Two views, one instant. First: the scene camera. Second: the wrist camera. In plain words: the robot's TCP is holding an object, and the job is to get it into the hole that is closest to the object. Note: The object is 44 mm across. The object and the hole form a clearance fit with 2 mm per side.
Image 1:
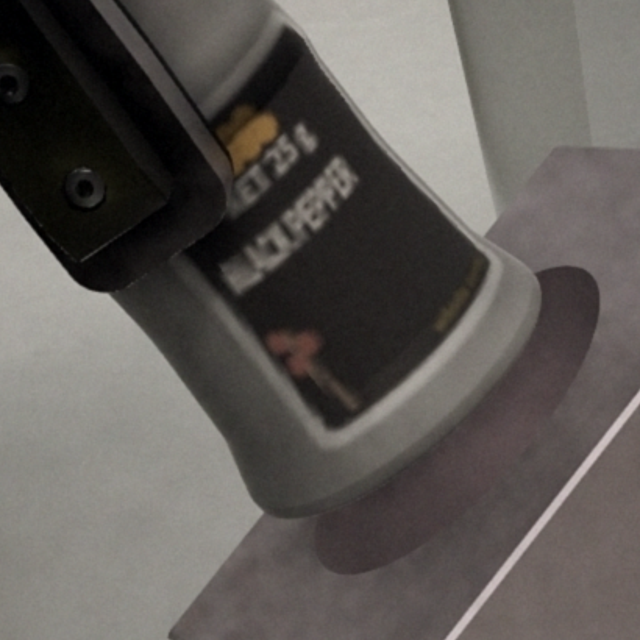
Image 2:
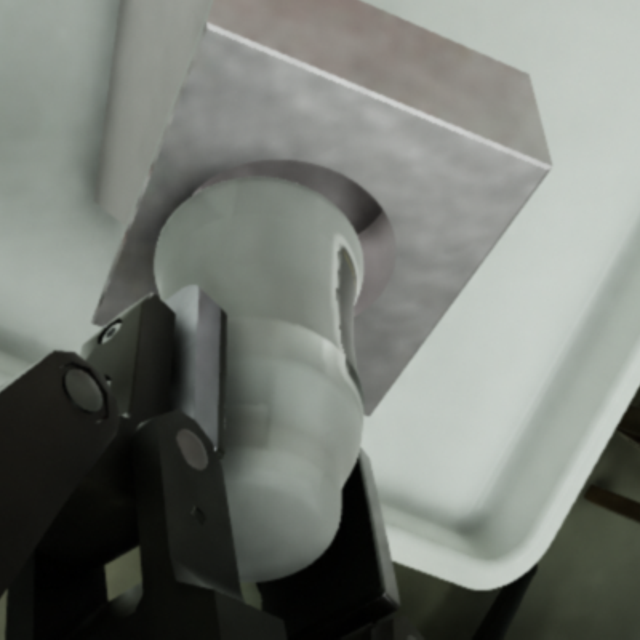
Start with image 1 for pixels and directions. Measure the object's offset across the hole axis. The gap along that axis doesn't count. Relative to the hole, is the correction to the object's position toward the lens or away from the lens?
Toward the lens
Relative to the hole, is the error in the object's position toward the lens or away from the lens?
Away from the lens
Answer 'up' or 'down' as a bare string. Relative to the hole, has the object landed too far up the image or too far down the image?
down
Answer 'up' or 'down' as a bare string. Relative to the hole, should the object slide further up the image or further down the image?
up
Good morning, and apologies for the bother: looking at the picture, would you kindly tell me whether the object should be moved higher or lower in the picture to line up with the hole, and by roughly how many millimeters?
Higher, by 2 mm
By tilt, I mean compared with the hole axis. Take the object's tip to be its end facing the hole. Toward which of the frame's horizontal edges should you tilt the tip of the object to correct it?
Toward the top edge
